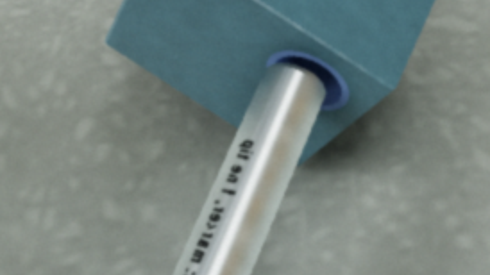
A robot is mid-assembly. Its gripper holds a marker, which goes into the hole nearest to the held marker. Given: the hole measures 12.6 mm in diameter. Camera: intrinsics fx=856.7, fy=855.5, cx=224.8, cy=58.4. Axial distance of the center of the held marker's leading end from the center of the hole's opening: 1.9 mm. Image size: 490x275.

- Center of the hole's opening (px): [307, 81]
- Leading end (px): [297, 77]
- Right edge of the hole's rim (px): [340, 98]
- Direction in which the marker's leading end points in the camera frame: [0.40, -0.83, 0.39]
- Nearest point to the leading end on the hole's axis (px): [302, 89]
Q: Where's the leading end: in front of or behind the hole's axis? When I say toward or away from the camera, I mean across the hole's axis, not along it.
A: In front
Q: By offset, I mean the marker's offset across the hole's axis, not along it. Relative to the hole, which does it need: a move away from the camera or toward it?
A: away
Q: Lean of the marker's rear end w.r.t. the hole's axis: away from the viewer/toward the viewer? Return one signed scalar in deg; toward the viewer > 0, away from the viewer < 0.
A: -10
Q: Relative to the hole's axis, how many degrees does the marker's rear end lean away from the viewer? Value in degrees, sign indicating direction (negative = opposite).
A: 10
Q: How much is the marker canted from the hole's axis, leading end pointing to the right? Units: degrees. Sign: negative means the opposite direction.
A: -4
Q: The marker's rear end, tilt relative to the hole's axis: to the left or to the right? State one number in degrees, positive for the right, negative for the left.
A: 4
